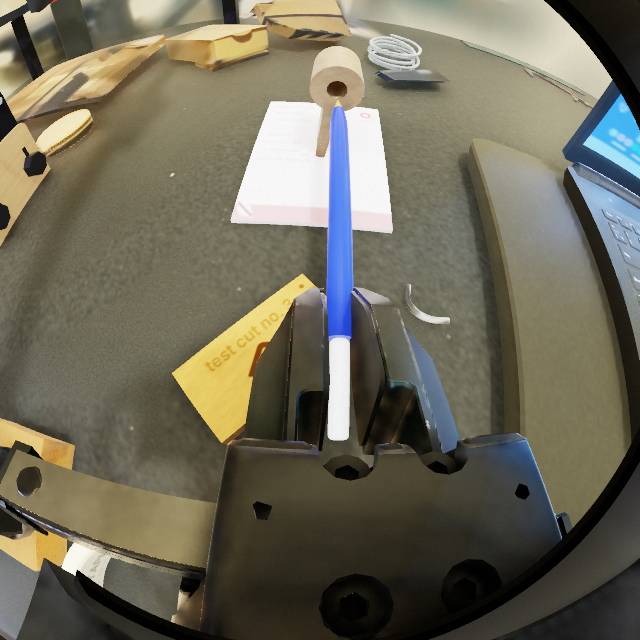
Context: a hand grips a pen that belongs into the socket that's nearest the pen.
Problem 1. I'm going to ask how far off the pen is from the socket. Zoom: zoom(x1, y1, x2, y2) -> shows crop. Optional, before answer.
zoom(290, 50, 390, 150)
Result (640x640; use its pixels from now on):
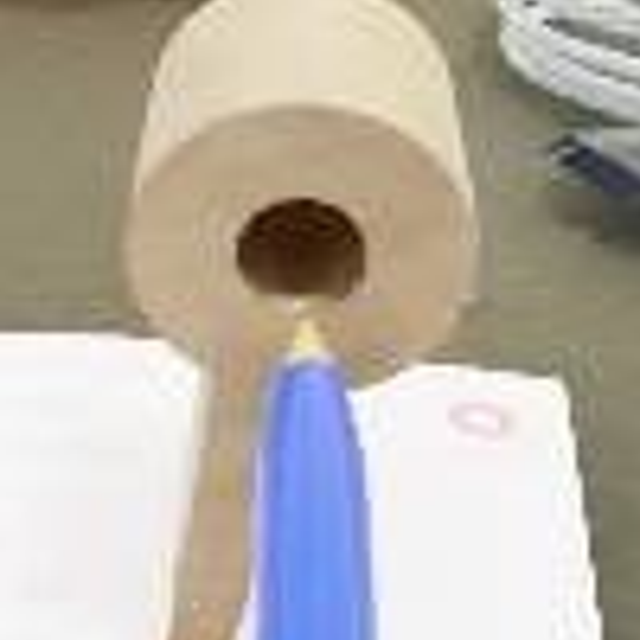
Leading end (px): (306, 324)
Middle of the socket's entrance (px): (301, 255)
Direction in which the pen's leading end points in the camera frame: [0.03, -0.94, 0.34]
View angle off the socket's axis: 23°
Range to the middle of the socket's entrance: 18.6 cm
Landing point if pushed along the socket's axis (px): (306, 322)
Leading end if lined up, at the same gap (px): (301, 256)
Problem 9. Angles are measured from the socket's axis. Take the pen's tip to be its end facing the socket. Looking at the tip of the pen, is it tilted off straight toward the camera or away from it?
Toward
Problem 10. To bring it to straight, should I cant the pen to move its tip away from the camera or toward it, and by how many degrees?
Tip away from the camera, 6°
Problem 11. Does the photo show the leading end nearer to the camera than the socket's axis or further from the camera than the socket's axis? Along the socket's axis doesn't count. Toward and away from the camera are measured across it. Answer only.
Further
